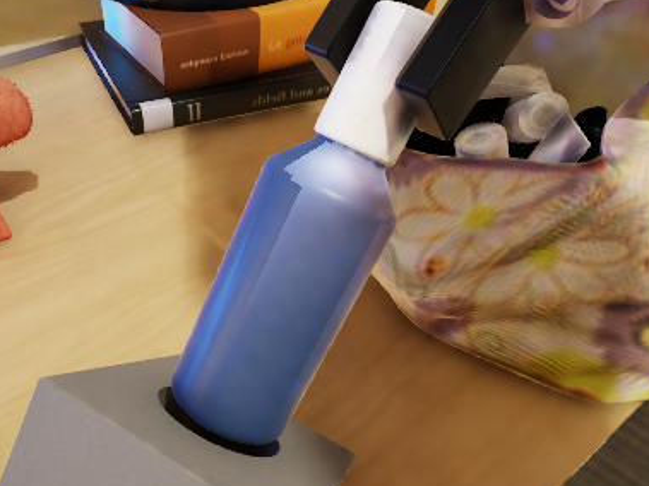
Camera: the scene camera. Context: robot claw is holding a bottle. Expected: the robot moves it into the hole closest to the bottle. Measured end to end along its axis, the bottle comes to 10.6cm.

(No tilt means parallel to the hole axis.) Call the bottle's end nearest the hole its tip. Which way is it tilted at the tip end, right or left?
left
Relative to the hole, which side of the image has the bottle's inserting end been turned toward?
Left
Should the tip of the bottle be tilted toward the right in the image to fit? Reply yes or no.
yes
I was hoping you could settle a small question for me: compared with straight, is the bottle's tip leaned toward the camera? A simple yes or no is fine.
No
